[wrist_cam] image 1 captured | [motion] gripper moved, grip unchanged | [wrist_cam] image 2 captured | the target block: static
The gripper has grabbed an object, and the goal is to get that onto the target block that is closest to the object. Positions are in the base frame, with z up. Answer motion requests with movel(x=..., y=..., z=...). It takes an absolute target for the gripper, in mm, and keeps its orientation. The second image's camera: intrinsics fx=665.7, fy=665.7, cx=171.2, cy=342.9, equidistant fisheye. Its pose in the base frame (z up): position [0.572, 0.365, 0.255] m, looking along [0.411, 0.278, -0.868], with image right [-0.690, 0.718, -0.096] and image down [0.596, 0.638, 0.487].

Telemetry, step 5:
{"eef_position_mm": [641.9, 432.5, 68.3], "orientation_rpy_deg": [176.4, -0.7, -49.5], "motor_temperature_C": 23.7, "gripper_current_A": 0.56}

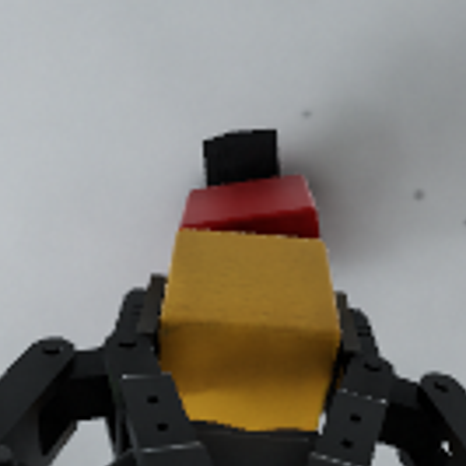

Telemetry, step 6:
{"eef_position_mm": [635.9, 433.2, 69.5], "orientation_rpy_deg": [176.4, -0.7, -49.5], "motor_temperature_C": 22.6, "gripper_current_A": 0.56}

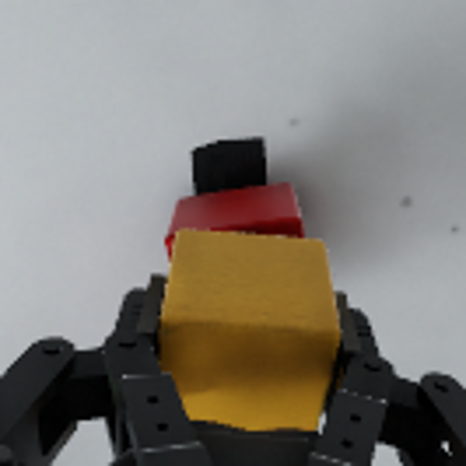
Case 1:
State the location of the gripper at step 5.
[641.9, 432.5, 68.3]
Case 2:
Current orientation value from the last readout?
[176.4, -0.7, -49.5]
